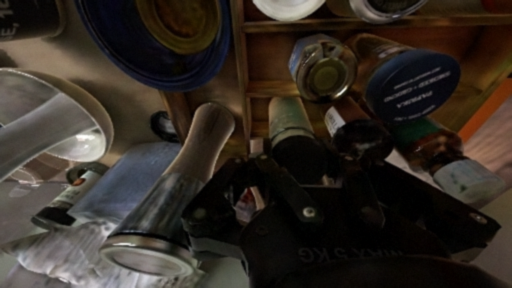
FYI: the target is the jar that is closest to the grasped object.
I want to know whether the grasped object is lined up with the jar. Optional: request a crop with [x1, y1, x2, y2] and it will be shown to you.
[240, 100, 340, 200]
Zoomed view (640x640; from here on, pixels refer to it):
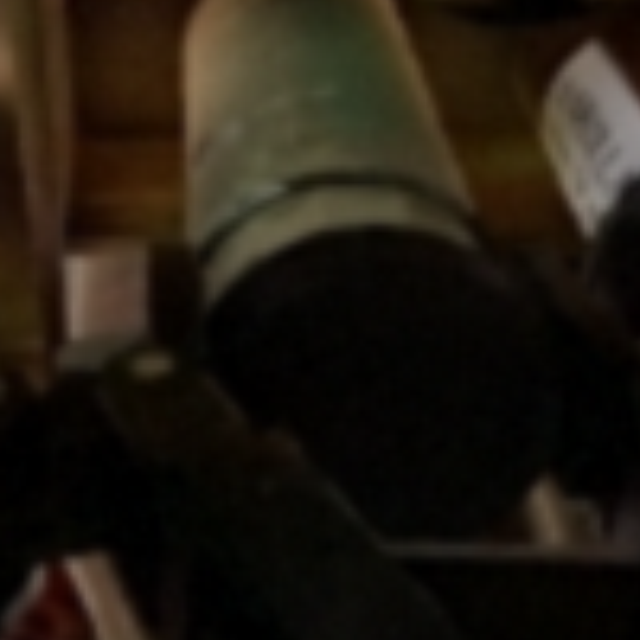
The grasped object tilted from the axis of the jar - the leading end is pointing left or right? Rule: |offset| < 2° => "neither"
left
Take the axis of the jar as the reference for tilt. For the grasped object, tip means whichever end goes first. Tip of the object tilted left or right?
Left
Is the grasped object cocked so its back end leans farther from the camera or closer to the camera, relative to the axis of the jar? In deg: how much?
10° closer
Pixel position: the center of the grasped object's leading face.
(358, 383)
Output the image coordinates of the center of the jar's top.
(347, 343)
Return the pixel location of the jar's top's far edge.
(366, 443)
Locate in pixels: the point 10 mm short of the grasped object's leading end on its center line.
(373, 423)
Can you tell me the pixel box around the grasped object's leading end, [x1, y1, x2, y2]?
[185, 224, 537, 519]
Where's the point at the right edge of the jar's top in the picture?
(501, 317)
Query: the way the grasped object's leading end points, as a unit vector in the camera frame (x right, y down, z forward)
[0.01, -0.46, 0.89]
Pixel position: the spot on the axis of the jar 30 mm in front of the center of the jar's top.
(377, 501)
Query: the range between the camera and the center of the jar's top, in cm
16.4 cm
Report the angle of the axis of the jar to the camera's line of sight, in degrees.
43
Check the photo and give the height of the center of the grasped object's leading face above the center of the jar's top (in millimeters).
8.1
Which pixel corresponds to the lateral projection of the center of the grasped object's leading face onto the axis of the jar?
(354, 381)
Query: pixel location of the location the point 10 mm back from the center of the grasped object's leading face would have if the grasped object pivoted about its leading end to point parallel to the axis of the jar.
(368, 434)
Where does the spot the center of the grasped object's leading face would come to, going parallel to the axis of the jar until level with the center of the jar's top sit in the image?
(351, 345)
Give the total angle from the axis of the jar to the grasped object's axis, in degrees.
11
